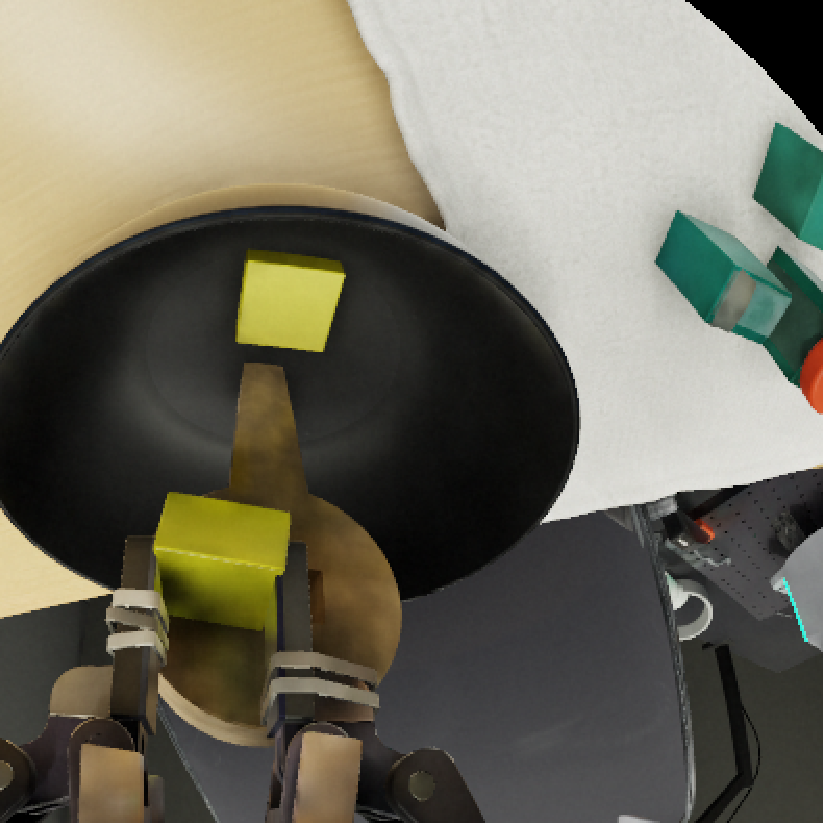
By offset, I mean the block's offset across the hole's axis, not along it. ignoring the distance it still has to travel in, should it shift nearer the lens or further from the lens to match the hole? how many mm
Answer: further from the lens, 7 mm
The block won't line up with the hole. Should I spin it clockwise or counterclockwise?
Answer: Spin it 8° counterclockwise.
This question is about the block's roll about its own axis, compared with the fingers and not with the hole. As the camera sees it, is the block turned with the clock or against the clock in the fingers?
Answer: with
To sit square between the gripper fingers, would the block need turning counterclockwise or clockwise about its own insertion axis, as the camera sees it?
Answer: Counterclockwise
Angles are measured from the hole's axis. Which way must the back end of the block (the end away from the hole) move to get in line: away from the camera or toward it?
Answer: Toward it
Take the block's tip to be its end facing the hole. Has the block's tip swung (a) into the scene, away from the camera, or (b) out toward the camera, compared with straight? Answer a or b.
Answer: b
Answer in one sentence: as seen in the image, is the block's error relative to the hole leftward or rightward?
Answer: Its error is leftward.
